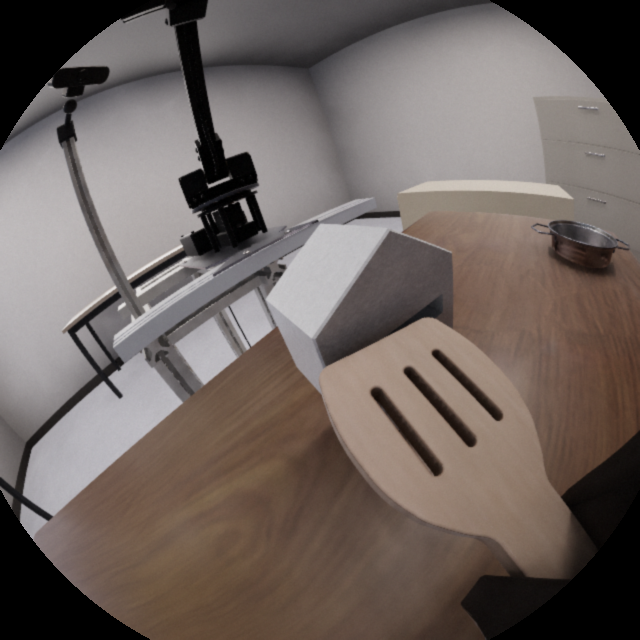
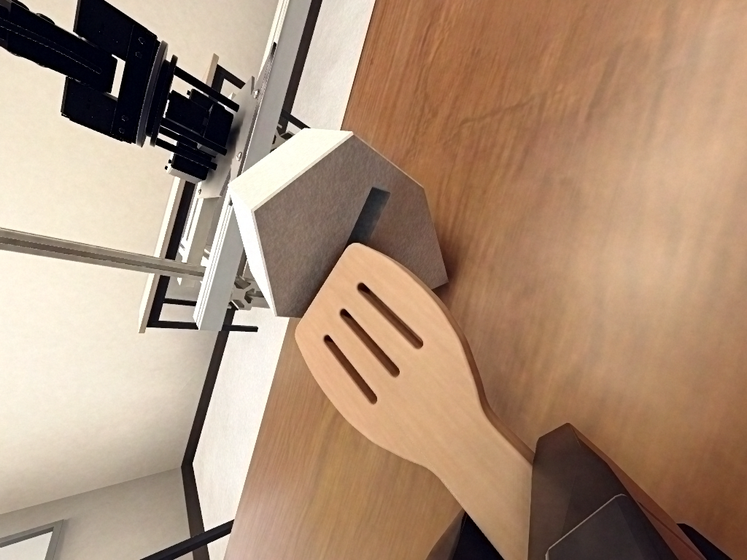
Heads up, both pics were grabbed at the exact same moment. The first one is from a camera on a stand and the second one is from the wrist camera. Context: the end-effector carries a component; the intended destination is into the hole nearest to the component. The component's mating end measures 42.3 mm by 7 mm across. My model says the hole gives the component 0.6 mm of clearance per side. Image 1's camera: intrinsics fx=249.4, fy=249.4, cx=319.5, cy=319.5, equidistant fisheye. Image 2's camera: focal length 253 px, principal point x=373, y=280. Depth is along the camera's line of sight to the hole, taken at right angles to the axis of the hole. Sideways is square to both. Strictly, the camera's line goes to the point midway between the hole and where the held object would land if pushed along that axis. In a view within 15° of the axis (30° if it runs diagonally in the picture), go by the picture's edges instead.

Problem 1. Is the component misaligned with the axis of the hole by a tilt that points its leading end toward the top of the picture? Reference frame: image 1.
Yes
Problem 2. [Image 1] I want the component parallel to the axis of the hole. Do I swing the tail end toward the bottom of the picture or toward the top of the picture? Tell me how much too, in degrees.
Up, 13.6 degrees
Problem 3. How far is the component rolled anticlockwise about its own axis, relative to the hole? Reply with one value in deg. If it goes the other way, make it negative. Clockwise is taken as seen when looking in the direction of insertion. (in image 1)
-4.0
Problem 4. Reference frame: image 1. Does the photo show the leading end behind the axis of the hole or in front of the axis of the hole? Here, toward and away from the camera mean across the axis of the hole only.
In front
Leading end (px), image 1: x=378, y=347
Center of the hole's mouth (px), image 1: x=405, y=332
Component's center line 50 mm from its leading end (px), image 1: x=506, y=497
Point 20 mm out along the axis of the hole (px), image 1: x=455, y=359
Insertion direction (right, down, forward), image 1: [-0.50, -0.34, 0.80]
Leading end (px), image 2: x=327, y=289
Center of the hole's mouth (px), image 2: x=355, y=248
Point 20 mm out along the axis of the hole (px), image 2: x=390, y=272
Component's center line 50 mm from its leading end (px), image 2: x=448, y=423
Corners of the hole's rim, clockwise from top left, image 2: x=374, y=182, x=391, y=193, x=338, y=303, x=320, y=300
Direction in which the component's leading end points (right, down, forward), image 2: [-0.64, -0.59, 0.50]
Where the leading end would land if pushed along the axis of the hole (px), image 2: x=321, y=282
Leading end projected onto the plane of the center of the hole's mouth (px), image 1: x=367, y=340
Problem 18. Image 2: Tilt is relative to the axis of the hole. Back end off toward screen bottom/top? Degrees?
Toward screen bottom, 2.9°
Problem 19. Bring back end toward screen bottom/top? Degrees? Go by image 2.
Toward screen top, 2.9°
